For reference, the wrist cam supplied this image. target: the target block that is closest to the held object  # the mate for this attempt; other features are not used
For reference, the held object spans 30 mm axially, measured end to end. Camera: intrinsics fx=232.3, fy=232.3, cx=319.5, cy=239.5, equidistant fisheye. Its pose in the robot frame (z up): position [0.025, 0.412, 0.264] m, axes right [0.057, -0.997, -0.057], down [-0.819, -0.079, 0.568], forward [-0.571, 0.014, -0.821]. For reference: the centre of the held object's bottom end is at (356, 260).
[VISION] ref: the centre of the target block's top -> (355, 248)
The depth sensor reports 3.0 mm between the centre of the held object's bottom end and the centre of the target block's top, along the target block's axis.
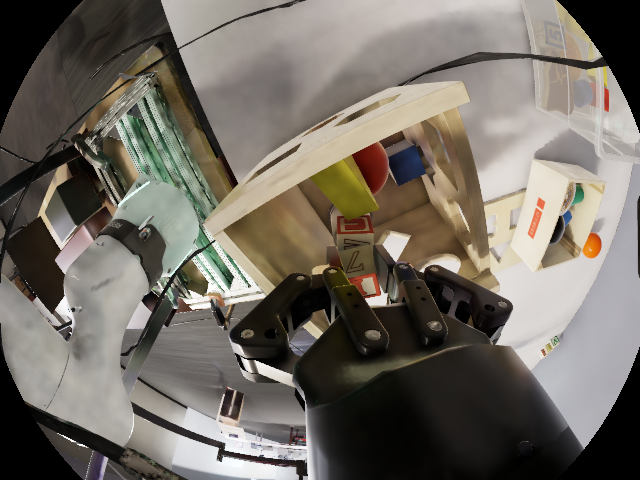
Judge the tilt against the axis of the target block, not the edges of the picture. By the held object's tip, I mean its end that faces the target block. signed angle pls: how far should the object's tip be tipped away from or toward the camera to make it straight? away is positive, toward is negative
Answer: +7°

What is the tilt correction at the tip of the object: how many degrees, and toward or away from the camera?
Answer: 7° away from the camera

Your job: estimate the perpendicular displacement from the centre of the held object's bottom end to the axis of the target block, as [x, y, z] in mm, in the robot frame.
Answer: [9.6, 1.9, 0.0]

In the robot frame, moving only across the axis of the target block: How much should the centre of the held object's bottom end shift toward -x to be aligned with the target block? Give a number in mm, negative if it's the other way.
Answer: -9.6

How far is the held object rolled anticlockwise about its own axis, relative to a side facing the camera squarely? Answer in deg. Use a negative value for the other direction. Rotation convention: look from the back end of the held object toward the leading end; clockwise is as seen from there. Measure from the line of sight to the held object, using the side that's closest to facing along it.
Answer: 7

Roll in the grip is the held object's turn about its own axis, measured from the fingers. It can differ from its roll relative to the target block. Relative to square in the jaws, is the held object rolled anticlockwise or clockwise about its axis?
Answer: Anticlockwise

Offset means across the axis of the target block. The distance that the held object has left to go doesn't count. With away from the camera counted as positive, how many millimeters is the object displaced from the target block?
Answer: 9.8 mm

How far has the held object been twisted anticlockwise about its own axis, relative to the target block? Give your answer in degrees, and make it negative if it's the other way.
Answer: 14

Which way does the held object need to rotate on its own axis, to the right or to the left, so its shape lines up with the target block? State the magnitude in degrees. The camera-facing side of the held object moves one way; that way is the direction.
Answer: 14° right
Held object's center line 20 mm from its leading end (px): (358, 278)
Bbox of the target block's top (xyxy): [336, 232, 374, 263]
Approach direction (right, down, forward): [0.06, -0.57, 0.82]
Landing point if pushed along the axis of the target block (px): (356, 257)
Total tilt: 7°
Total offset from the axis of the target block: 9.8 mm
